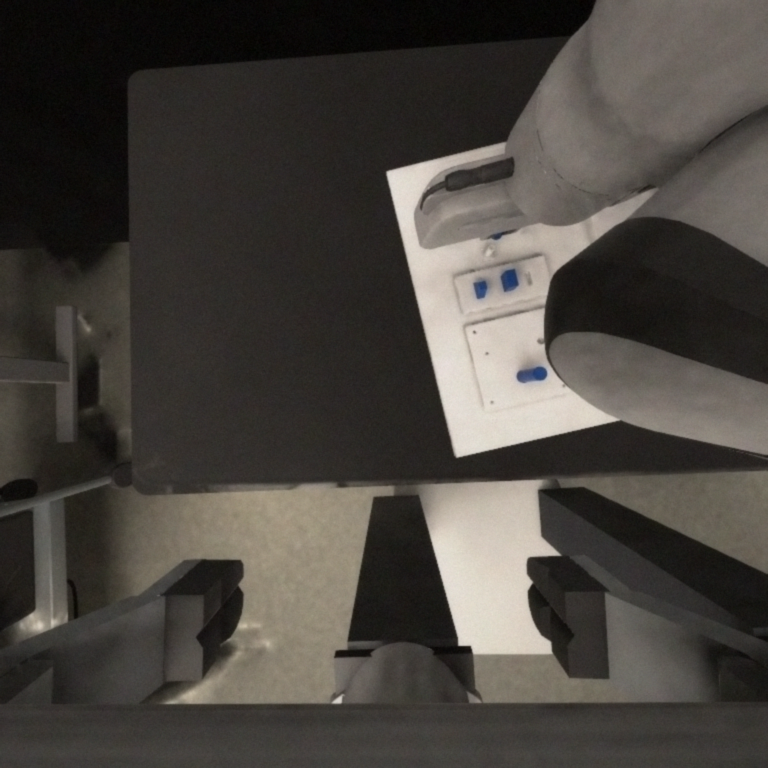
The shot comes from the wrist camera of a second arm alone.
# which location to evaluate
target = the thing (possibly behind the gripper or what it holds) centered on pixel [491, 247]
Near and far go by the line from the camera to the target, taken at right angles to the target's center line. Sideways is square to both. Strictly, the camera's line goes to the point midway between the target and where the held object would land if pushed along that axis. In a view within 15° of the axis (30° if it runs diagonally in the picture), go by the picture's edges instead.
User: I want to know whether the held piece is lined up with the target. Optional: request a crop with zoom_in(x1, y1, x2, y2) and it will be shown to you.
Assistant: zoom_in(450, 210, 550, 310)
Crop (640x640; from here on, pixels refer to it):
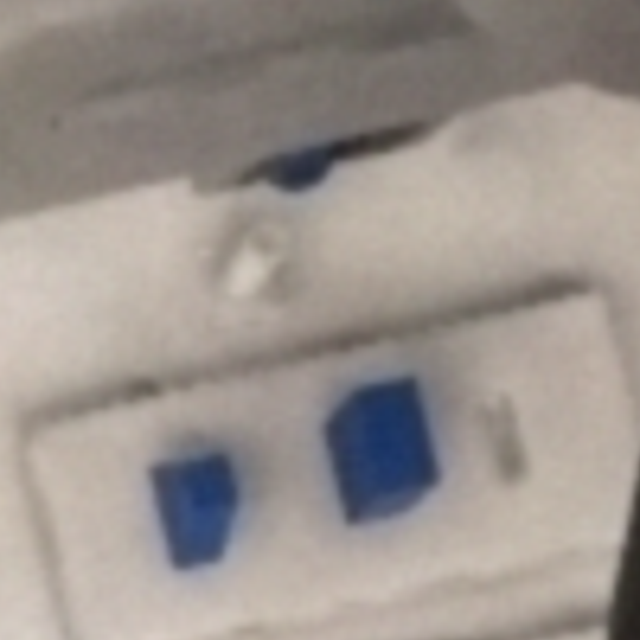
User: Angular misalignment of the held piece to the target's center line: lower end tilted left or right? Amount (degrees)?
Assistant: Can't tell exactly from this view: probably between 9.0 degrees left and 25.0 degrees right. I'd look again from closer, or from another side.
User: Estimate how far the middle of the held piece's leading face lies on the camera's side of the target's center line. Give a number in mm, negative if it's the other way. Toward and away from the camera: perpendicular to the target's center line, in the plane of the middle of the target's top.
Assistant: -1.2
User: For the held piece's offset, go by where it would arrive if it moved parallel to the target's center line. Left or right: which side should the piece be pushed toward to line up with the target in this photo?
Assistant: right
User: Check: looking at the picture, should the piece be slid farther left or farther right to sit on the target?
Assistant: Farther right
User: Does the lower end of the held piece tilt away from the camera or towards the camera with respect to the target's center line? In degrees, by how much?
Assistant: Hard to tell from this view: somewhere between 35.0 degrees towards and 0.0 degrees. A closer look or another angle would help.
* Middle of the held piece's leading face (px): [292, 160]
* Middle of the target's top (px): [268, 241]
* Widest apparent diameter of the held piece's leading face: 77 px
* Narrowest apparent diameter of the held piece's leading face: 66 px
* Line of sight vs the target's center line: 32.3 degrees
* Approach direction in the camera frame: [0.03, 0.04, 1.00]
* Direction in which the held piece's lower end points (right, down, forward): [0.06, 0.19, 0.98]
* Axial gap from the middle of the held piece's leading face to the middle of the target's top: 21.7 mm
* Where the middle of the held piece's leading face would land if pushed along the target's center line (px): [251, 223]
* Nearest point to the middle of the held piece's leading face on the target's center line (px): [310, 179]
